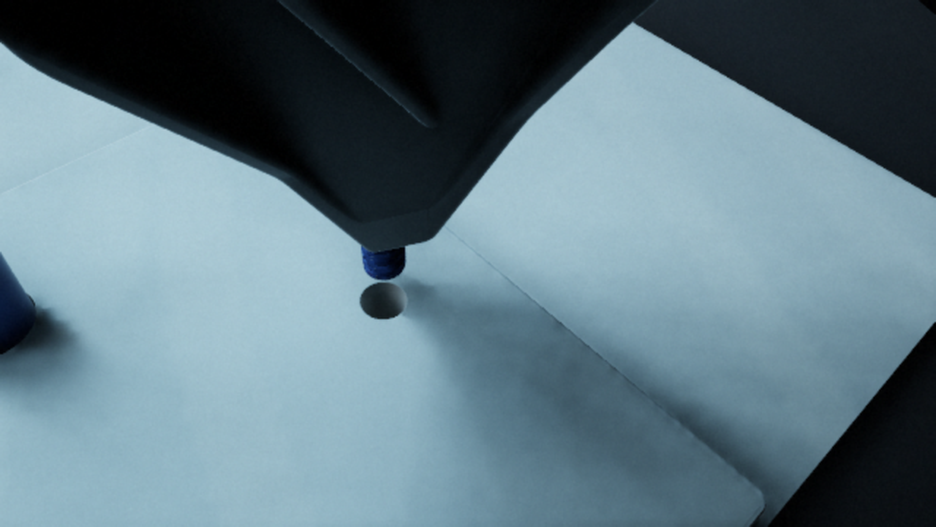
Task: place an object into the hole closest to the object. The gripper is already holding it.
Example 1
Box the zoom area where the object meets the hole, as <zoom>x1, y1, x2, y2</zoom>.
<zoom>290, 210, 440, 360</zoom>
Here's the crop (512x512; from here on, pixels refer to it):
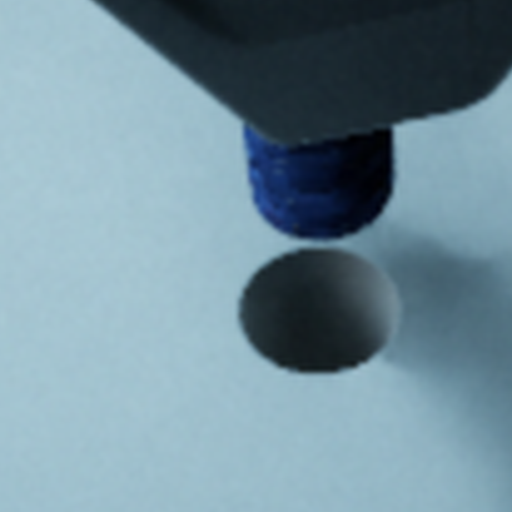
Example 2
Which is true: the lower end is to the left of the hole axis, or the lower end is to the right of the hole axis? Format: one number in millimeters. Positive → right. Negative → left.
0
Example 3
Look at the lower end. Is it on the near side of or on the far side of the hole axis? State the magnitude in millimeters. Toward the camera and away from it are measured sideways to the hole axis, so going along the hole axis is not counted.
4 mm to the far side
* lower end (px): [322, 180]
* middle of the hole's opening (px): [319, 308]
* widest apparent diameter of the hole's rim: 156 px
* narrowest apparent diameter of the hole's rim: 123 px
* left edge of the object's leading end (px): [248, 184]
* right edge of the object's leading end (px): [396, 176]
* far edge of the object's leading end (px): [319, 118]
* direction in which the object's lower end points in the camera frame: [-0.05, 0.53, 0.85]
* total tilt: 8°
